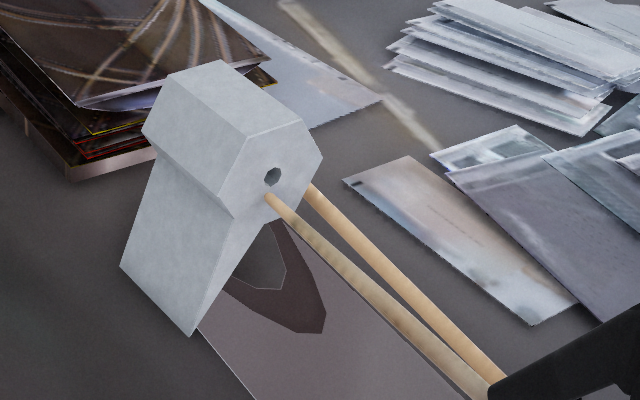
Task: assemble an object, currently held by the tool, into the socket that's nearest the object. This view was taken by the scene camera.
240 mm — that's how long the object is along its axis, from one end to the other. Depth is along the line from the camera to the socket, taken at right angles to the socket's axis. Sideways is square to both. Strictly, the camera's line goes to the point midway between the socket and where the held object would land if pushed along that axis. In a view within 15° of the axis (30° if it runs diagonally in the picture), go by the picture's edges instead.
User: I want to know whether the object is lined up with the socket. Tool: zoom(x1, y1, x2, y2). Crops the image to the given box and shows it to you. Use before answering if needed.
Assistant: zoom(240, 140, 360, 260)
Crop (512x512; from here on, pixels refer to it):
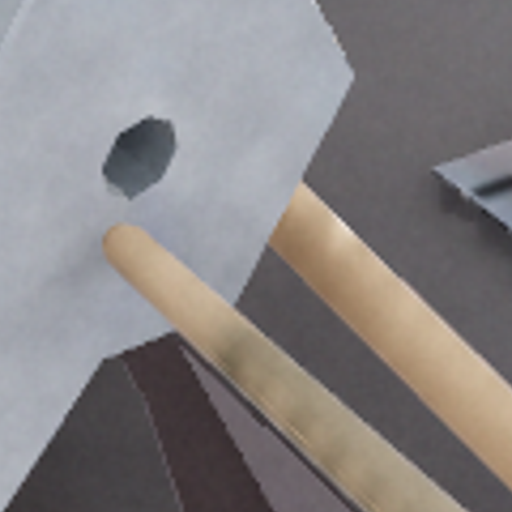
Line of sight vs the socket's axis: 50°
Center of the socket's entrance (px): (139, 157)
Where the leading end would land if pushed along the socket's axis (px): (101, 226)
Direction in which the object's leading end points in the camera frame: [-0.58, -0.50, 0.64]
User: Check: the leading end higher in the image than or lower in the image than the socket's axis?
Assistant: Lower
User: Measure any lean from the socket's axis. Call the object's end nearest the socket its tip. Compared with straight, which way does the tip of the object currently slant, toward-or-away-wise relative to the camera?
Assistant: Away from the camera
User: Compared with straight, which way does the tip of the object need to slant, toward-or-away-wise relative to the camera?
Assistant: Toward the camera
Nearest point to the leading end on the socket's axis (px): (153, 168)
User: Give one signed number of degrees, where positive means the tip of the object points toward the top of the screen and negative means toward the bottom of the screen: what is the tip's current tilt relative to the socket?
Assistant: 2
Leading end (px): (115, 237)
